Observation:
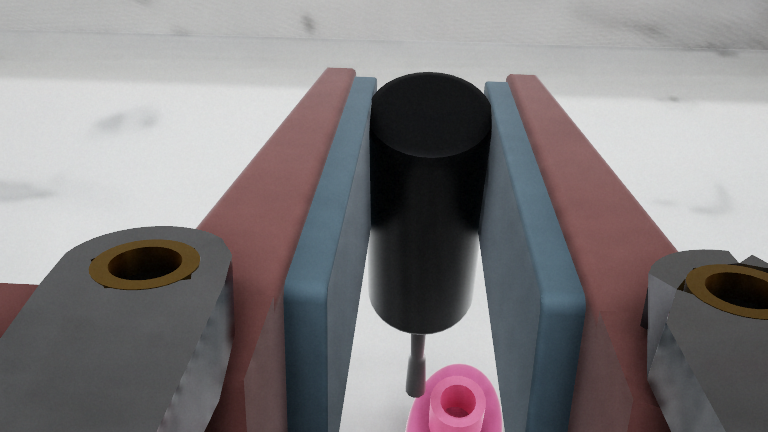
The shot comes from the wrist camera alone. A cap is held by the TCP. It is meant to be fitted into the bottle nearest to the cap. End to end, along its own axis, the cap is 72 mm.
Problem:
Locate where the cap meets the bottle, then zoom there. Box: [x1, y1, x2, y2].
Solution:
[320, 212, 540, 432]
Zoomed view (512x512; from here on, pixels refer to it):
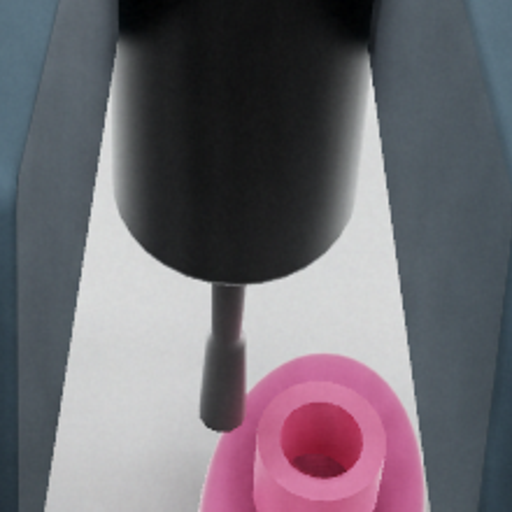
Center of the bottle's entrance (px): [321, 439]
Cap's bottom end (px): [222, 410]
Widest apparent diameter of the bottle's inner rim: 84 px
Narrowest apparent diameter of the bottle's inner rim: 76 px
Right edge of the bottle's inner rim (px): [363, 444]
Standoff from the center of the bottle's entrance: 8 mm
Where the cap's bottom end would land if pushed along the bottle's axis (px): [220, 451]

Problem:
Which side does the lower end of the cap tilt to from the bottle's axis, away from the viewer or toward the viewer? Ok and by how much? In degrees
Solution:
1° toward

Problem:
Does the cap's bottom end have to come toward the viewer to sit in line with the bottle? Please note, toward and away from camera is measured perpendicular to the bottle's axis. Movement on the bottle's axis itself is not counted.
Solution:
No

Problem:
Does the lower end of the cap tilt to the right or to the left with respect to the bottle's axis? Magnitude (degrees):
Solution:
0°
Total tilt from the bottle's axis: 1°
